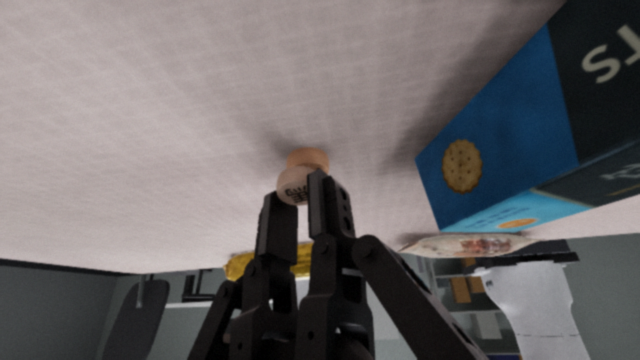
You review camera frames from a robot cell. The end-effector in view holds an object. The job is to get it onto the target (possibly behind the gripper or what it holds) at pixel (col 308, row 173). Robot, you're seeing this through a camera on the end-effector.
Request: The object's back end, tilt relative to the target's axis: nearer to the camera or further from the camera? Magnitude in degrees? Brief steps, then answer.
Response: If it were straight, the object would be seen about 64° from end-on
It's seen about 52° from end-on
Its back end leans 64 - 52 = 12° nearer to the camera, so its leading end points further from the camera
Answer: Nearer, 12 deg
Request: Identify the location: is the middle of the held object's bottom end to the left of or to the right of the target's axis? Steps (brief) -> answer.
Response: Leading end at x=299, y=179, target at x=308, y=173
Gap along the axis ≈ 4.2 mm
Pushed straight on, it lands at x=299, y=172
Its miss has a component of 8.8 px to the left
Scale that way ≈ 1.73 px/mm
Offset = 8.8 / 1.73 = 5.1 mm
Answer: Left
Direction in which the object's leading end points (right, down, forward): [-0.05, -0.79, 0.61]
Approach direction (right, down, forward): [-0.04, -0.90, 0.44]
